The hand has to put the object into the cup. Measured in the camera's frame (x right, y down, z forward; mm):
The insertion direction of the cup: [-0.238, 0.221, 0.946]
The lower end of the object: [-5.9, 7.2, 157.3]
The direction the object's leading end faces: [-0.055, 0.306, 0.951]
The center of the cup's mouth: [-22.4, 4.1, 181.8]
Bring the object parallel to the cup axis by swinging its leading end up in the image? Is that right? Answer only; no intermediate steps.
yes
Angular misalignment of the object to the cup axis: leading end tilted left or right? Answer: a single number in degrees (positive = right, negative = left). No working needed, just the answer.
+11
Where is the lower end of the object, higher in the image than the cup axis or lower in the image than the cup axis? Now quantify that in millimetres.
8.6 mm lower
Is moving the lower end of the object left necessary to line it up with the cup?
yes
